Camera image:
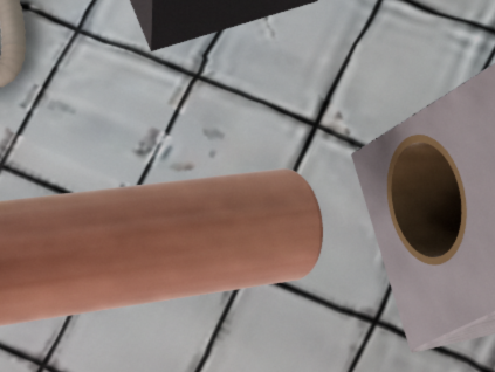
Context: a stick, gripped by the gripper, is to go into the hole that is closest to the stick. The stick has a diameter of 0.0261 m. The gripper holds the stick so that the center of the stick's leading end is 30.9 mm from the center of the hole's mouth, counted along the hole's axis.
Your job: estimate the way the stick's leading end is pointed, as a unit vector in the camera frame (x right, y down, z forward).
[0.79, -0.08, 0.60]

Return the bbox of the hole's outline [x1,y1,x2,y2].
[391, 142, 461, 257]

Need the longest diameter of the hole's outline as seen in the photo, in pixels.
116

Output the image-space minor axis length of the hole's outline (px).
68

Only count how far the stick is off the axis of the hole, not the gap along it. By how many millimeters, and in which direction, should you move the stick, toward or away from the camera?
10.8 mm toward the camera

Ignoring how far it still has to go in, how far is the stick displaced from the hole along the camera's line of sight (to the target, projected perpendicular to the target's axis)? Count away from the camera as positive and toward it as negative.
+10.8 mm

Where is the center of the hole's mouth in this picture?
[425, 199]

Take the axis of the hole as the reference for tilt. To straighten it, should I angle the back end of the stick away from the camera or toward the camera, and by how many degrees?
Away from the camera, 2 degrees

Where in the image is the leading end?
[292, 223]

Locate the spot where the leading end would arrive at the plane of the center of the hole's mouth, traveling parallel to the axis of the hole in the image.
[399, 204]

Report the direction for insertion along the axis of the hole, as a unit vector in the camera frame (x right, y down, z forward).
[0.81, -0.12, 0.58]

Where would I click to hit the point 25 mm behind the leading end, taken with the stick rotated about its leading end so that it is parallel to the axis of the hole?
[200, 240]

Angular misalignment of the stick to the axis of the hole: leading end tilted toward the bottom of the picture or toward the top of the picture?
down

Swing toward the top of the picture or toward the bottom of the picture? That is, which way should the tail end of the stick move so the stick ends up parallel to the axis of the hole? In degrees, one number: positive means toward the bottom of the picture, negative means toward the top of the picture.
2
